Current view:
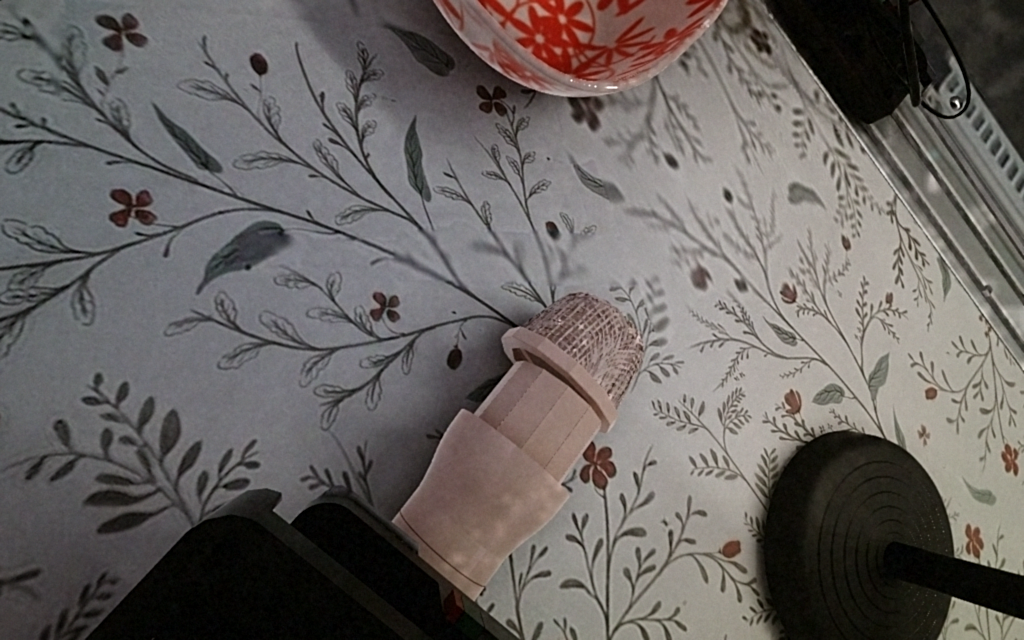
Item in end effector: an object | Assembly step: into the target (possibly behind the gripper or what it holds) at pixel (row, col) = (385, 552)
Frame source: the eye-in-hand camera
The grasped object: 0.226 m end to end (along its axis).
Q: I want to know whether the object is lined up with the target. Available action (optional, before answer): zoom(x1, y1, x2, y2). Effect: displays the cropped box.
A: zoom(350, 320, 670, 640)
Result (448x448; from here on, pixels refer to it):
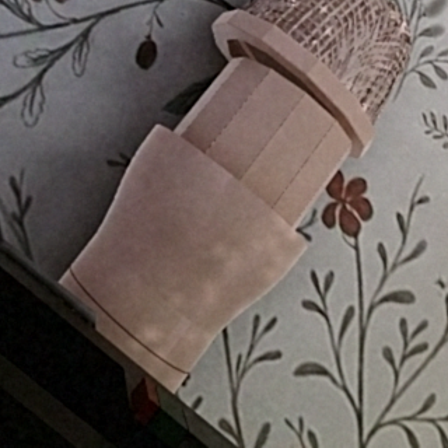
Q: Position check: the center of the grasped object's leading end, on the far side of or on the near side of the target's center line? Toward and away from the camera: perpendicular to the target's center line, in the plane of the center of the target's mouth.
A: Near side
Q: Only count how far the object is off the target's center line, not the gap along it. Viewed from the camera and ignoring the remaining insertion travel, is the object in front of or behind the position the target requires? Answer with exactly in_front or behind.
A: in_front
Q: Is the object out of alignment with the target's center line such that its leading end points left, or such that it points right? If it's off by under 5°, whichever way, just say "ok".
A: ok
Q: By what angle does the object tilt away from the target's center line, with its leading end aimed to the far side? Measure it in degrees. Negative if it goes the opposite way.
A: 0
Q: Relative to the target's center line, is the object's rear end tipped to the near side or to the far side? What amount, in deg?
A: 0°
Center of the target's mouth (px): (283, 91)
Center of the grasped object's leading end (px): (290, 104)
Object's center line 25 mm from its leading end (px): (229, 185)
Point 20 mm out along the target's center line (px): (232, 149)
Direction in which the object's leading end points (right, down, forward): [0.62, -0.73, 0.29]
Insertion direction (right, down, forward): [0.67, -0.69, 0.28]
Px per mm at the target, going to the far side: 0.9
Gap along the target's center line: 2.6 mm
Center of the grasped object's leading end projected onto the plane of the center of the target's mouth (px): (297, 97)
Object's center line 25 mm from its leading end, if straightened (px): (224, 181)
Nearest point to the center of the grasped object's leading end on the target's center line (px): (277, 99)
